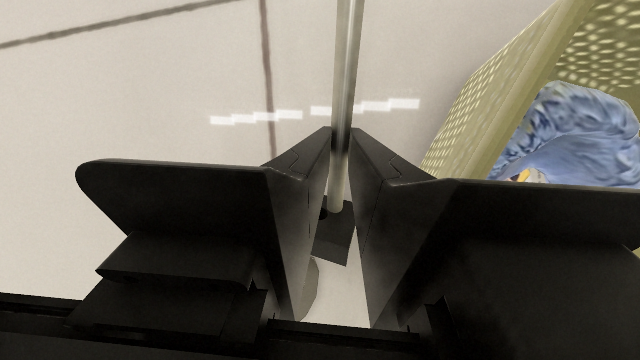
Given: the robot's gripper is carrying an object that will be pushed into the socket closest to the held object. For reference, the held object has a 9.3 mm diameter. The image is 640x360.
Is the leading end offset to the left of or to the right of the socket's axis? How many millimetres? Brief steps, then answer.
Leading end at (334, 208), socket at (319, 213)
Gap along the axis ≈ 5.4 mm
Pushed straight in, it lands at (333, 214)
Its miss has a component of 14.7 px to the right
Scale that way ≈ 1.64 px/mm
Offset = 14.7 / 1.64 = 9.0 mm
Final answer: Right, 9.0 mm

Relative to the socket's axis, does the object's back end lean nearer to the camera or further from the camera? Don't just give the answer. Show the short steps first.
If it were straight, the object would be seen about 44° from end-on
It's seen about 50° from end-on
Its back end leans 50 - 44 = 6° further from the camera, so its leading end points nearer to the camera
Final answer: Further

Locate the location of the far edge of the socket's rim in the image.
(319, 207)

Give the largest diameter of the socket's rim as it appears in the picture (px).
17 px

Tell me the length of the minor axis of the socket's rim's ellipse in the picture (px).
13 px

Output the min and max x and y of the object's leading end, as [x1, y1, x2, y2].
[326, 203, 342, 213]

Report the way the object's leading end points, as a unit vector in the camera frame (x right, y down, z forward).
[-0.02, 0.85, 0.53]

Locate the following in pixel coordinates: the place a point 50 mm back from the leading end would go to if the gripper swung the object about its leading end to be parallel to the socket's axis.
(340, 129)
